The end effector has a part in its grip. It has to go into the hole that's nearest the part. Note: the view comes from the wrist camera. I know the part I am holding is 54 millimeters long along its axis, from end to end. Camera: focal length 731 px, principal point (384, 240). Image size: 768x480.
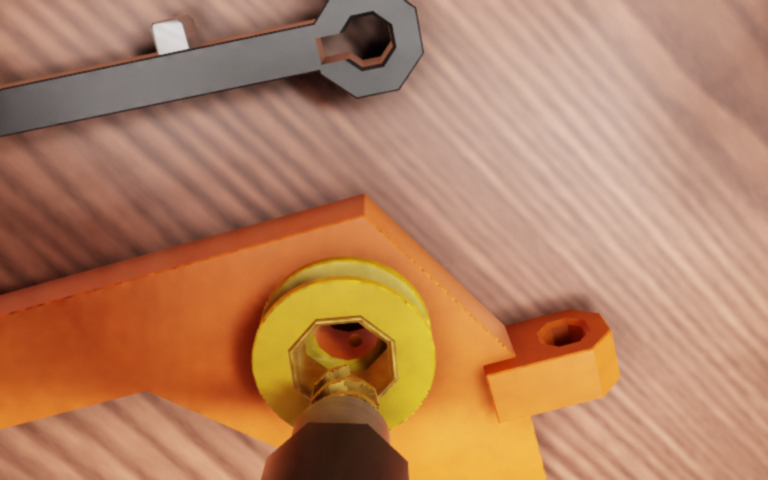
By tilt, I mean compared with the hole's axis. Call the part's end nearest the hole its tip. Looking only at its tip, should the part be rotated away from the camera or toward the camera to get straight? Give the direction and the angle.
Toward the camera, 4.3°
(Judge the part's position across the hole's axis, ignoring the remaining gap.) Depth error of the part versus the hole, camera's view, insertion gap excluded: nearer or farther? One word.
farther
